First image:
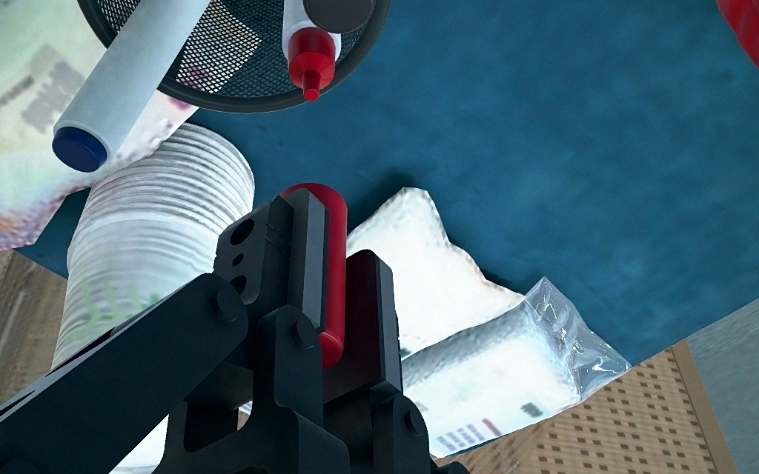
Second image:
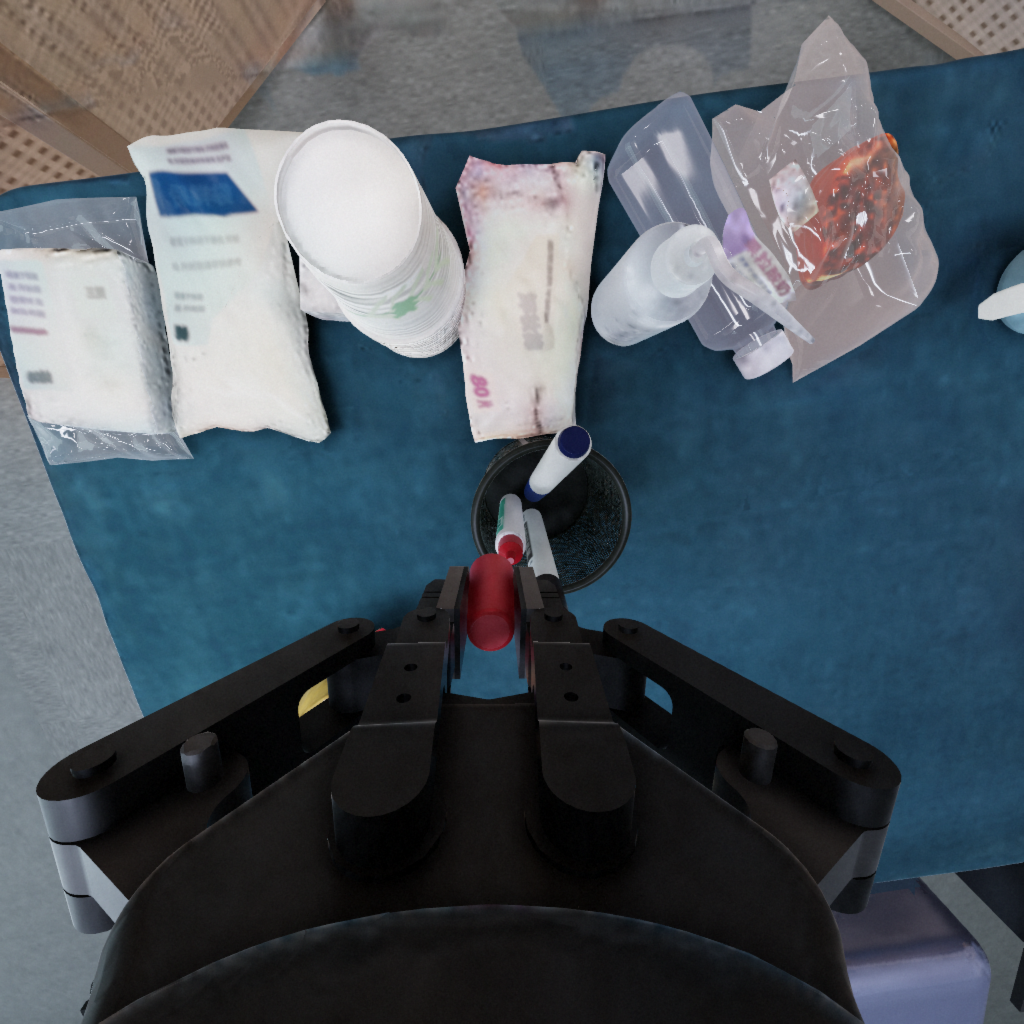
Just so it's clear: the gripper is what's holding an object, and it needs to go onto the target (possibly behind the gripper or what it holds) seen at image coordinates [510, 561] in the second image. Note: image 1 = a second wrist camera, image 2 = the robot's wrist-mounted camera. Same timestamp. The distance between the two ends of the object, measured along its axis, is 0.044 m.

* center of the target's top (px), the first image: [311, 95]
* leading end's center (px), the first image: [310, 211]
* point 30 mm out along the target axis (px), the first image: [307, 166]
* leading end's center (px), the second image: [491, 574]
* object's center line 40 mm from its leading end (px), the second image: [490, 625]
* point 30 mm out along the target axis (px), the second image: [513, 586]
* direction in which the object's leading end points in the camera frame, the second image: [-0.04, -0.26, 0.97]
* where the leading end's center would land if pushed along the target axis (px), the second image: [492, 547]
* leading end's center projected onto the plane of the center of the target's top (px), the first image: [313, 130]
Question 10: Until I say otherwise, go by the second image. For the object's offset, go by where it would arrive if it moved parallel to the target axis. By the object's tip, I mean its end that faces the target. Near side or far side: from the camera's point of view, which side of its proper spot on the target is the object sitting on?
Near side
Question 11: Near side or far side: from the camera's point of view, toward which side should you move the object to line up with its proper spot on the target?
Far side
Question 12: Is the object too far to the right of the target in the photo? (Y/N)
N
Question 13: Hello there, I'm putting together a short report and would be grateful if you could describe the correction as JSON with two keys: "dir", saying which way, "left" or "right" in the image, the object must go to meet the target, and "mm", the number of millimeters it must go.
{"dir": "right", "mm": 8.4}
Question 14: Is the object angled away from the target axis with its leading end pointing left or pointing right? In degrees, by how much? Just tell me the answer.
0 degrees
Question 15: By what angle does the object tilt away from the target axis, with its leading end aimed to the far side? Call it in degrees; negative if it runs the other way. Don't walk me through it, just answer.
-1
